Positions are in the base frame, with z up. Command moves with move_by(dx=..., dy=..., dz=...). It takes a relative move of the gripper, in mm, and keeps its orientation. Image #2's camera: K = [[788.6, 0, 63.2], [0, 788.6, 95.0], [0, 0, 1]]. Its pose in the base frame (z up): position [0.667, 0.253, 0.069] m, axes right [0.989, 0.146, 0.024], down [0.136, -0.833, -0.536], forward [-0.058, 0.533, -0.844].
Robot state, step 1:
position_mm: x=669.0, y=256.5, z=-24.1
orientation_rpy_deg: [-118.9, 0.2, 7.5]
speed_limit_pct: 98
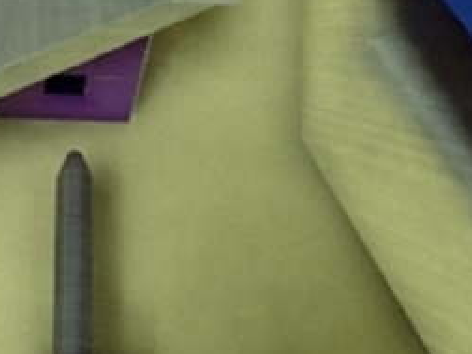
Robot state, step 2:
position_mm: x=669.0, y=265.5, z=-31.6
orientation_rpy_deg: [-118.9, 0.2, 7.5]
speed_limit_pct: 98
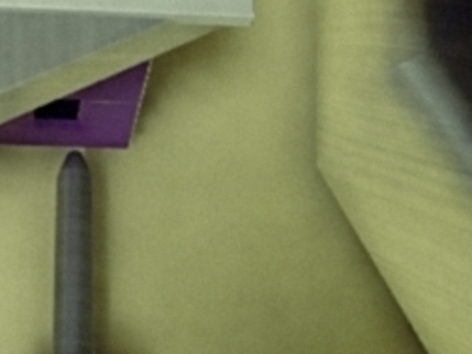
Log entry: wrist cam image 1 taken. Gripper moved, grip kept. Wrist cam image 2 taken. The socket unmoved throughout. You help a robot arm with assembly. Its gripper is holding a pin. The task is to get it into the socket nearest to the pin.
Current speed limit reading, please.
98%

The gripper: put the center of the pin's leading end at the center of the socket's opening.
move_by(dx=-3.2, dy=4.7, dz=1.8)

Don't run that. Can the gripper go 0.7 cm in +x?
move_by(dx=7.0, dy=0.0, dz=0.0)

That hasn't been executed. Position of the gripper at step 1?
x=669.0, y=256.5, z=-24.1
